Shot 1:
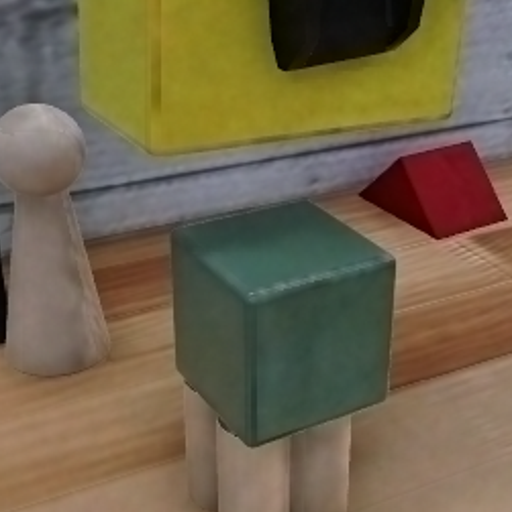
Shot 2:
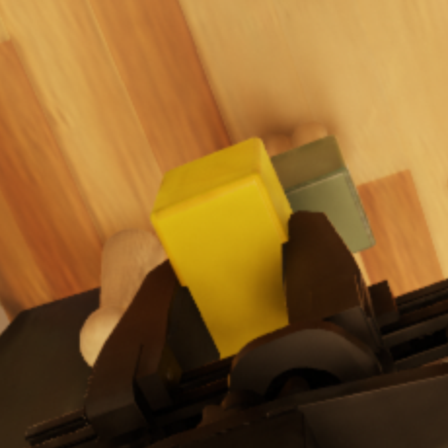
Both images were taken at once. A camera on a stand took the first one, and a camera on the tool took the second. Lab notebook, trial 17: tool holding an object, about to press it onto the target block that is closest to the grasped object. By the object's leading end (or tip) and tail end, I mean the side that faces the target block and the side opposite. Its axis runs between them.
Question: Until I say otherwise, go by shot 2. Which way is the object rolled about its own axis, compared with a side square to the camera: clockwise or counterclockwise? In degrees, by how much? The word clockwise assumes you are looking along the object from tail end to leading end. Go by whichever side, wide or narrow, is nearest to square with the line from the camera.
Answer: 24° counterclockwise
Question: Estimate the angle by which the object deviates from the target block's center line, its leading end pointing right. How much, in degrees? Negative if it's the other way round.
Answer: 1
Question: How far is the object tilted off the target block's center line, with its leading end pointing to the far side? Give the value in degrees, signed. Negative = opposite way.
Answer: 3
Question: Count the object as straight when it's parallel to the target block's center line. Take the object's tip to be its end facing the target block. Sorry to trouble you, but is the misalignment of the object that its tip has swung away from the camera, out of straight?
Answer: Yes
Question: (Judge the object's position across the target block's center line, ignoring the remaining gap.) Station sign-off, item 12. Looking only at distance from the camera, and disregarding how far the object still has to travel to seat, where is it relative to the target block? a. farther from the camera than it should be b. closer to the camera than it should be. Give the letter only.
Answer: b
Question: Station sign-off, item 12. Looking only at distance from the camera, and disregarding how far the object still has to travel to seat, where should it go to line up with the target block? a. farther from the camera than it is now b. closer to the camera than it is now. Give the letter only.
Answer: a
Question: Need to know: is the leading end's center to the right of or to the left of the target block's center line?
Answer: Left
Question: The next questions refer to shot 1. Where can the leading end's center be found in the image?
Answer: (273, 116)
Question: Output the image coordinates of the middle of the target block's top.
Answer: (281, 240)
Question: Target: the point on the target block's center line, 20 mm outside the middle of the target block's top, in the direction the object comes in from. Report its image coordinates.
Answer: (281, 126)
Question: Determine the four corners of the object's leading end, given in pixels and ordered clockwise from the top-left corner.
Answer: (79, 111), (364, 83), (455, 121), (150, 162)
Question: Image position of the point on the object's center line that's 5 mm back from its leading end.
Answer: (274, 89)
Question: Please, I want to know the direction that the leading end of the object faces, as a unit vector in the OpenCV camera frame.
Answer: [-0.08, 0.91, 0.41]
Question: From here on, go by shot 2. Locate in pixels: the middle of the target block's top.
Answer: (317, 224)
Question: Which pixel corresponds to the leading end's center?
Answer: (252, 246)
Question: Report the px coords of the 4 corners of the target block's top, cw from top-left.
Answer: (255, 201), (347, 167), (378, 248), (288, 279)
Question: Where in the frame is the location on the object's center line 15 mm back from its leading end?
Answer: (252, 273)
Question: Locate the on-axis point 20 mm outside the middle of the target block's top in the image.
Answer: (325, 260)
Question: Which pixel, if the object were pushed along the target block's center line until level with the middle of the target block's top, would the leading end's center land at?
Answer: (251, 220)
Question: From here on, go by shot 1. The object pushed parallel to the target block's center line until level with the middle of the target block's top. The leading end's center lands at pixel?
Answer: (273, 194)
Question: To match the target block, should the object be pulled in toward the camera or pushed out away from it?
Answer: Pulled in
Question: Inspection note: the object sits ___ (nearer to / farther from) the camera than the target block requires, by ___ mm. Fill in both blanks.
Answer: Farther from, 20 mm
